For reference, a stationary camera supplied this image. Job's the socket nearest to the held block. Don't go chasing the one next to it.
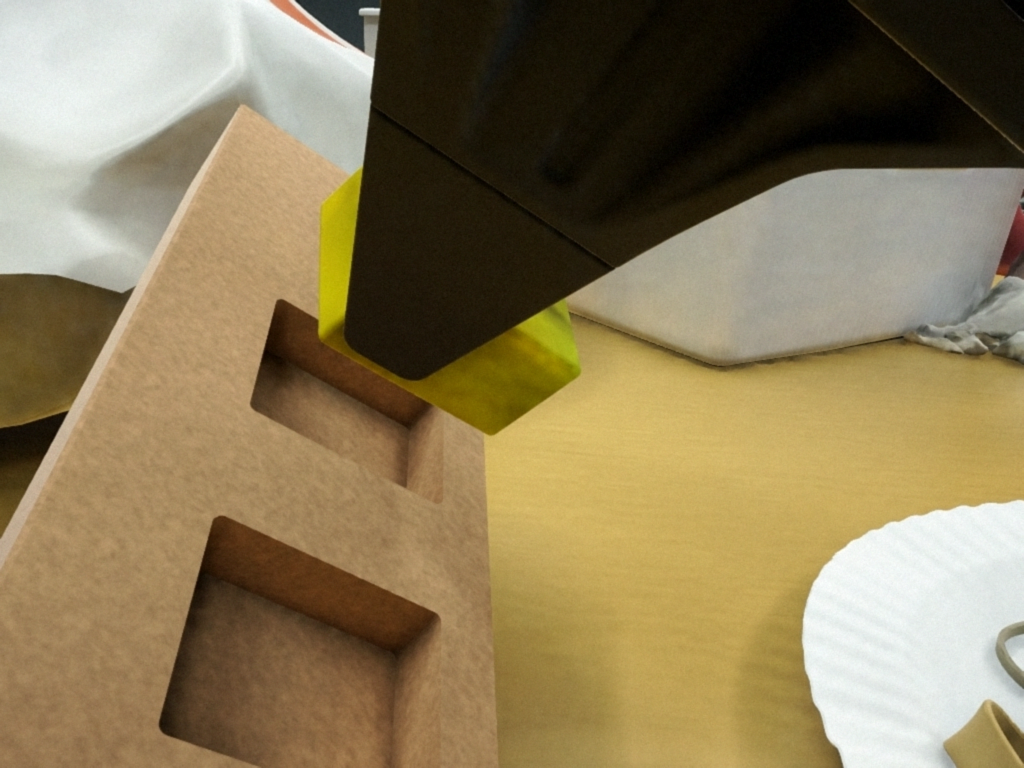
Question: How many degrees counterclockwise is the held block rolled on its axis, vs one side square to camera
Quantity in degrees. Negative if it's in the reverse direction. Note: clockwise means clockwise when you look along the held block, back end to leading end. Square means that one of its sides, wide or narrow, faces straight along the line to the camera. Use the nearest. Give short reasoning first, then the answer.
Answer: Across its leading end, its midline runs from (314, 268) to (483, 370)
Square to the camera, that would run from (332, 235) to (475, 408)
So it's rolled about 34° counterclockwise
=> 34

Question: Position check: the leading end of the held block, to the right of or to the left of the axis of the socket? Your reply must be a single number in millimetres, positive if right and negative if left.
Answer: -1.9

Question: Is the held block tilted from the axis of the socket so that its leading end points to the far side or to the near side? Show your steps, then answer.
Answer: If it were straight, the held block would be seen about 62° from end-on
It's seen about 60° from end-on
Its back end leans 62 - 60 = 2° to the near side, so its leading end points to the far side
=> Far side

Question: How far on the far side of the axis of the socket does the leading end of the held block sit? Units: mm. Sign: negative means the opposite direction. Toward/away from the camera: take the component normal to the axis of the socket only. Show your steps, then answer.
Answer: Leading end at (405, 323), socket at (357, 398)
Gap along the axis ≈ 18.8 mm
Pushed straight in, it lands at (335, 405)
Its miss has a component of 19.8 px to the near side
Scale that way ≈ 3.65 px/mm
Offset = 19.8 / 3.65 = 5.4 mm
=> -5.4

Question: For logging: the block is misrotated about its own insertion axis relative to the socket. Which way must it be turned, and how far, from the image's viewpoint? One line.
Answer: clockwise 10 degrees

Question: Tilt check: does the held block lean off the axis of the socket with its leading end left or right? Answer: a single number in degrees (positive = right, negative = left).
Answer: -9

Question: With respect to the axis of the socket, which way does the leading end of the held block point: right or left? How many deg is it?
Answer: Left, 9 degrees
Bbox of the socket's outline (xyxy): [246, 296, 444, 507]
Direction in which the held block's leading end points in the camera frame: [-0.72, 0.51, 0.46]
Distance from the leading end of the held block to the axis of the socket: 5.8 mm
